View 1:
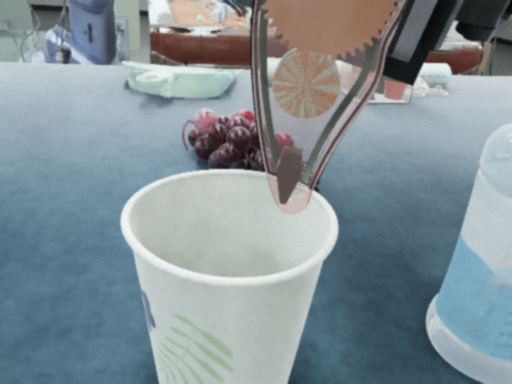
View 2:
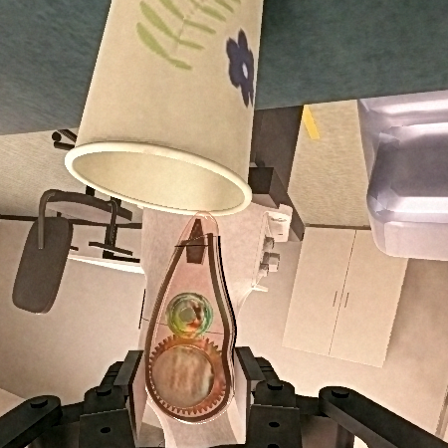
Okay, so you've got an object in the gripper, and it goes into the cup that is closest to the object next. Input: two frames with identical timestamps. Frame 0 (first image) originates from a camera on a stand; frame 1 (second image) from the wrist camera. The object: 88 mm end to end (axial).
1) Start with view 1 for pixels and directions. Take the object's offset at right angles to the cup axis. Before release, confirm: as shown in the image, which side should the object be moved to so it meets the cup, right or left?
Left
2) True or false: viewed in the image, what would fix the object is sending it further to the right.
False
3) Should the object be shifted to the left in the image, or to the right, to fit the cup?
It should be shifted to the left.
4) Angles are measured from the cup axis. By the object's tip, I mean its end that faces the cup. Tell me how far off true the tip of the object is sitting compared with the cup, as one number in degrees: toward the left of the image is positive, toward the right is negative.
6°
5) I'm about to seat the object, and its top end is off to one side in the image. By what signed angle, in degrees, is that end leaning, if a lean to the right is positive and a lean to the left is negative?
6°
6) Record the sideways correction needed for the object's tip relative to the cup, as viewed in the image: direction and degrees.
Right, 6°
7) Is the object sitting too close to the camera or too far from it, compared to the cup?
Too close
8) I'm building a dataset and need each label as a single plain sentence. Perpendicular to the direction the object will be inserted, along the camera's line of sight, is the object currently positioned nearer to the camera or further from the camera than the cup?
It is positioned nearer to the camera.
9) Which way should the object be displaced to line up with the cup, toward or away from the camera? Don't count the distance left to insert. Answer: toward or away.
away
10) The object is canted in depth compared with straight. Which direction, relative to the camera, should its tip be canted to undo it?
Toward the camera
